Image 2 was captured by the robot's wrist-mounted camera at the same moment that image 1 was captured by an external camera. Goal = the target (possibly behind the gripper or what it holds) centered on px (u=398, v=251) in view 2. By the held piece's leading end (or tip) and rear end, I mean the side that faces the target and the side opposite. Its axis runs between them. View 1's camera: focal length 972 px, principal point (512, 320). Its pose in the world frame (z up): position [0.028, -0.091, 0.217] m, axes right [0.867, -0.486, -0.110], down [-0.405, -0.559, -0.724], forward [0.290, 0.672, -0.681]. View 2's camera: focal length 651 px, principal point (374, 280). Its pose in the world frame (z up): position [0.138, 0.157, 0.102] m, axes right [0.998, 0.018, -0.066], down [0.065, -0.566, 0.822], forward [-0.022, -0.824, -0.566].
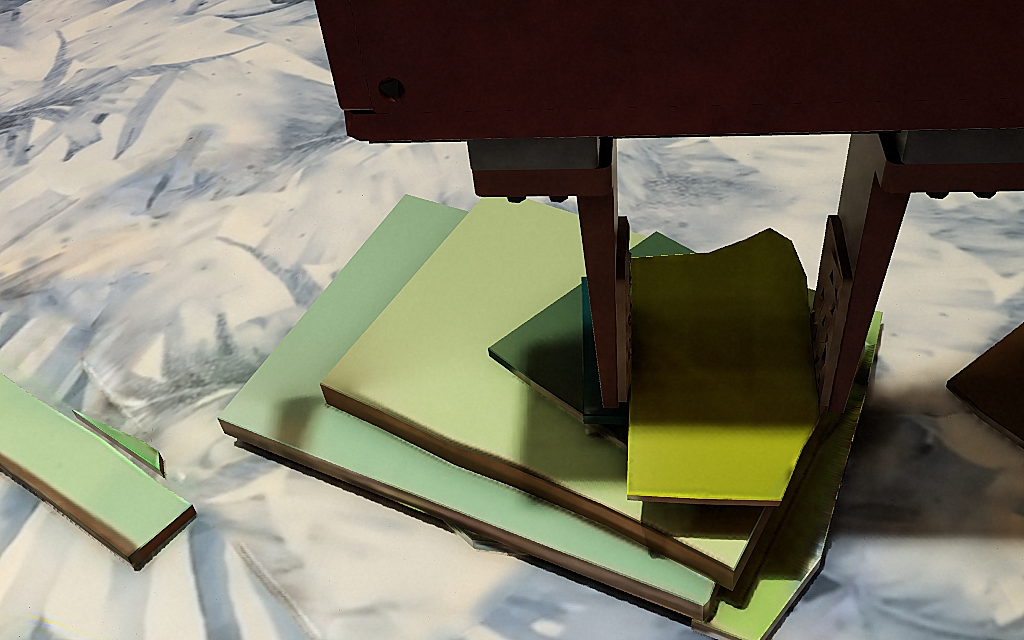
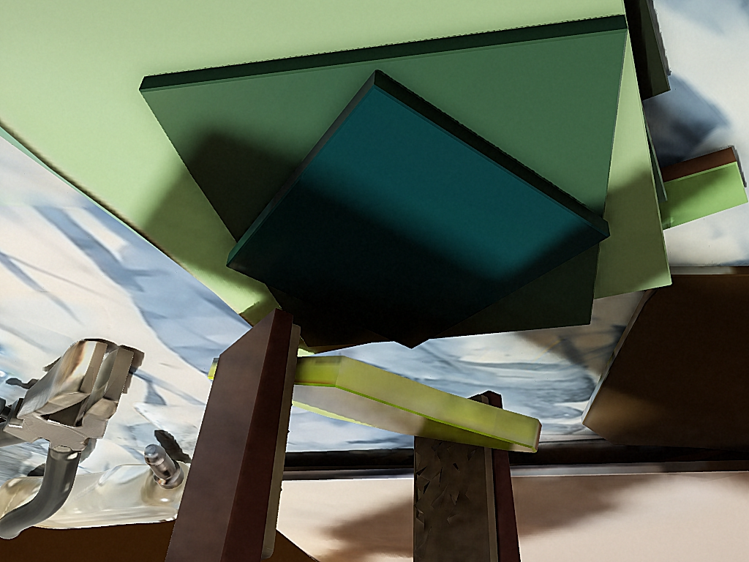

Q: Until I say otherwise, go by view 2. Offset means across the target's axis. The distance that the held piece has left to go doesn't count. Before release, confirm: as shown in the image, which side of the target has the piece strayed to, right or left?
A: Left
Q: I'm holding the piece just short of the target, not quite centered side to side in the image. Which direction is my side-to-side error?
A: Leftward.
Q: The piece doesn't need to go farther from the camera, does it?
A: No, it doesn't.
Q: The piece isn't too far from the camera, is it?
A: Yes, it is.
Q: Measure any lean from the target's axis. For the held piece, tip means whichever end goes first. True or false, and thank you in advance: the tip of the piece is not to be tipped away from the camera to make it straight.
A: False
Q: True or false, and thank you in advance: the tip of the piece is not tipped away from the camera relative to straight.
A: True
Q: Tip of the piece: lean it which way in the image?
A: Left
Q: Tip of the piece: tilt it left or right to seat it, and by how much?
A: Left by 10.9°
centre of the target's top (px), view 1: (671, 341)
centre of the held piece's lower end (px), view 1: (720, 362)
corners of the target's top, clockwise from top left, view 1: (581, 275), (760, 272), (779, 419), (570, 419)
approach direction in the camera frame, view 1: [0.11, 0.72, 0.68]
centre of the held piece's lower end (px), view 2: (367, 389)
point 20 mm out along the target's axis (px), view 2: (392, 347)
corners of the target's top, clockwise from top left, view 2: (375, 84), (614, 237), (413, 350), (208, 264)
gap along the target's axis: 16 mm
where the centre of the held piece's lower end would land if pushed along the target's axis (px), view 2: (372, 321)
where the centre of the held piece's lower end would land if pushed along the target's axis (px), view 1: (717, 406)
